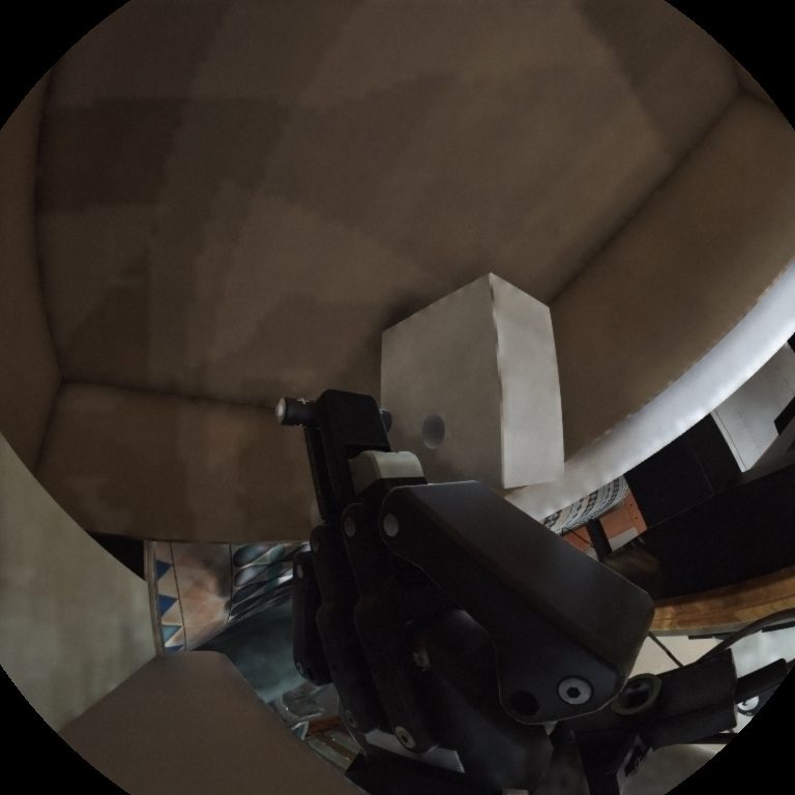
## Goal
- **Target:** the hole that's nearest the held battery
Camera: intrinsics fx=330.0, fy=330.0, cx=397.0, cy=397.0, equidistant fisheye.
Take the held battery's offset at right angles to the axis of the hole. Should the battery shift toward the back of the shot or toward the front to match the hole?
Toward the front

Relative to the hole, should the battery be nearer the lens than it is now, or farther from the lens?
Nearer

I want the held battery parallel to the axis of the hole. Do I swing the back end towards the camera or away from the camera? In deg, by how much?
Away, 4.5 degrees

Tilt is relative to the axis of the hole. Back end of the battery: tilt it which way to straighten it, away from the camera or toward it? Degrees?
Away from the camera, 4.5°
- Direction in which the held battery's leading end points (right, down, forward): [0.77, 0.13, 0.62]
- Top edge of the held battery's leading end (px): x=386, y=409
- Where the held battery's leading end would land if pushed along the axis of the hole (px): x=412, y=424
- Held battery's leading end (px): x=385, y=422
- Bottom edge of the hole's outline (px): x=431, y=448
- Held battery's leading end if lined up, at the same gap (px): x=404, y=429
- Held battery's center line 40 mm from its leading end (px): x=287, y=411
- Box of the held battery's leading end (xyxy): [378, 409, 393, 434]
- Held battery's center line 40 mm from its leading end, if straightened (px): x=284, y=412
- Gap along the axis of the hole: 13.2 mm

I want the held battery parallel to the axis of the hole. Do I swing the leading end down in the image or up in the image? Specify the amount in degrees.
Up, 0.5 degrees
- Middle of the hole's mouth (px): x=432, y=431
